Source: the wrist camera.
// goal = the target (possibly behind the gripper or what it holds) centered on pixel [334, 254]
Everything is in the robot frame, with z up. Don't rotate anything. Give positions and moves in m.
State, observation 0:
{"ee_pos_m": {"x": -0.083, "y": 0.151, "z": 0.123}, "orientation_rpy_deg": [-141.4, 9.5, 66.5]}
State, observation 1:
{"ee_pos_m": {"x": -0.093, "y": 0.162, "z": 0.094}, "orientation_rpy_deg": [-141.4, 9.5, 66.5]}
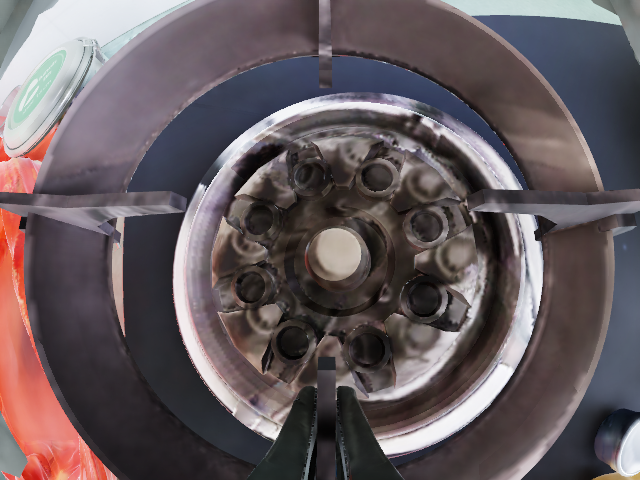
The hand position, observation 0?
{"x": -0.083, "y": 0.151, "z": 0.123}
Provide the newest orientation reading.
[-141.4, 9.5, 66.5]
